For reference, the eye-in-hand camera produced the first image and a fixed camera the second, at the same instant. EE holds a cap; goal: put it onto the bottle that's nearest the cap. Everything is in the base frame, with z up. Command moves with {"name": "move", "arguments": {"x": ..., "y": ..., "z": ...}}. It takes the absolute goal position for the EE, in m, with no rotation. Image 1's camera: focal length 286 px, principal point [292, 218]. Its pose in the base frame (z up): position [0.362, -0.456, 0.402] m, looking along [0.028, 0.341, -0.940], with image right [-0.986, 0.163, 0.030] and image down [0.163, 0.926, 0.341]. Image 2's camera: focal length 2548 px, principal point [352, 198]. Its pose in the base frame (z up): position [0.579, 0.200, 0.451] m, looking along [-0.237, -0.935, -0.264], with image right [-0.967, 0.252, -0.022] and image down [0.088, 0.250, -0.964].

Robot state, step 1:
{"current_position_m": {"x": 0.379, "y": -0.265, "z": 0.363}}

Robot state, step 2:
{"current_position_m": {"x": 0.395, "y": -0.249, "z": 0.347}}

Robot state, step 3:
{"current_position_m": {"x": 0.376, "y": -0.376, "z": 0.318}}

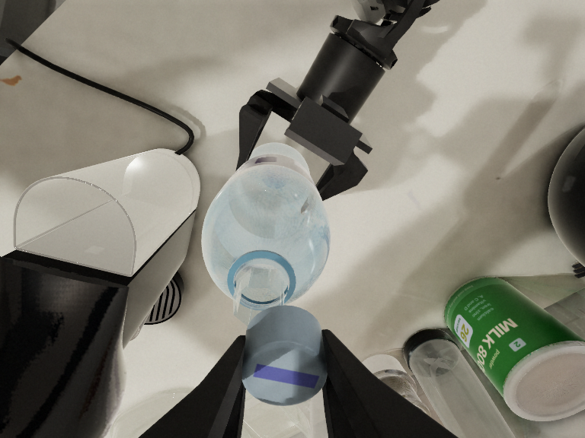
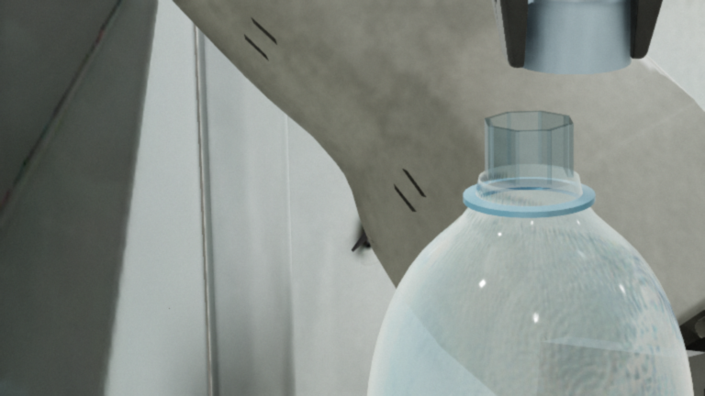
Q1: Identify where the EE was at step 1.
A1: {"x": 0.379, "y": -0.265, "z": 0.363}
